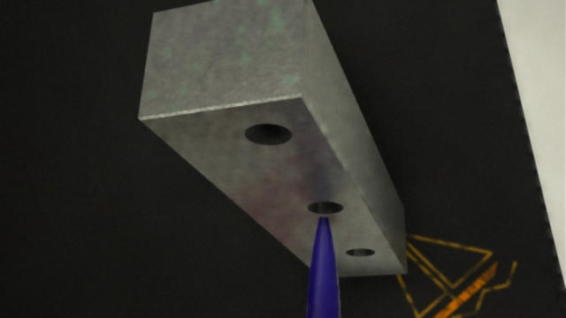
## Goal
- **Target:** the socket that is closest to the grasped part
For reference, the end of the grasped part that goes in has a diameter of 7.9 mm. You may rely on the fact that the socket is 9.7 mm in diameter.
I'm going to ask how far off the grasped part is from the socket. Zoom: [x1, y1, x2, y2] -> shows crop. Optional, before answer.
[250, 138, 430, 318]
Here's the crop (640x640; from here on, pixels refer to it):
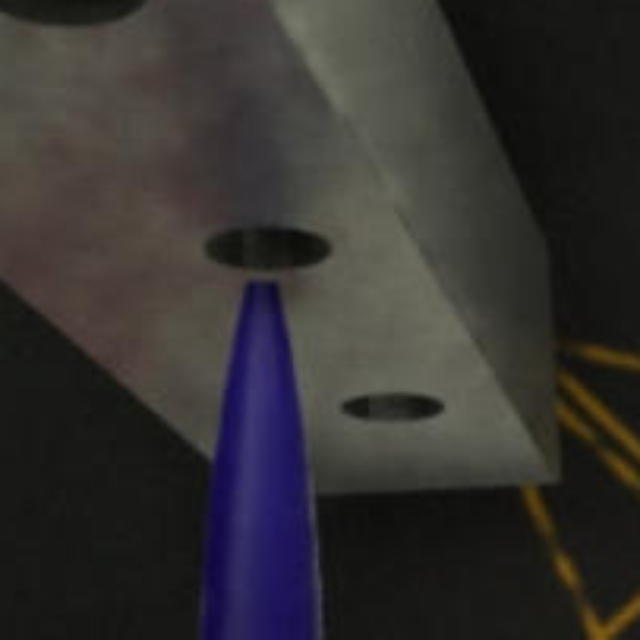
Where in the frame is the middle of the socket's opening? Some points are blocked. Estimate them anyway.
(268, 249)
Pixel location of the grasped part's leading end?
(262, 281)
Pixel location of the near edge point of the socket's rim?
(268, 226)
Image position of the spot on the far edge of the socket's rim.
(268, 270)
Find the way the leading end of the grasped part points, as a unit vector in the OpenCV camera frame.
[0.02, -0.99, 0.17]
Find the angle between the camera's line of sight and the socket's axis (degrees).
70°
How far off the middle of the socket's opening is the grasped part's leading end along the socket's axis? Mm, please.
1.4 mm
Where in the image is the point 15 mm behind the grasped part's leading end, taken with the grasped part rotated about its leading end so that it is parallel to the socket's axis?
(261, 473)
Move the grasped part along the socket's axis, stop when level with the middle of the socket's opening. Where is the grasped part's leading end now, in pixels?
(262, 264)
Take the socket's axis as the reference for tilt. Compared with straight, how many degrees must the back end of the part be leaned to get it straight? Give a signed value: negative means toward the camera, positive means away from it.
-15°
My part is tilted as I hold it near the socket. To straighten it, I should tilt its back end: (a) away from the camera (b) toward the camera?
b
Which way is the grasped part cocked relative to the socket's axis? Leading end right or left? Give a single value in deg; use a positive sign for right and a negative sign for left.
0
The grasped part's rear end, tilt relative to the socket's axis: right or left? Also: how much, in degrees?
0°
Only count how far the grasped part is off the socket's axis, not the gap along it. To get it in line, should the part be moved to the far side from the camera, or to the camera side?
To the camera side, 3.6 mm.
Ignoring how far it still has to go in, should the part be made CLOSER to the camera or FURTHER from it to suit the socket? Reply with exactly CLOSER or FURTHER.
CLOSER
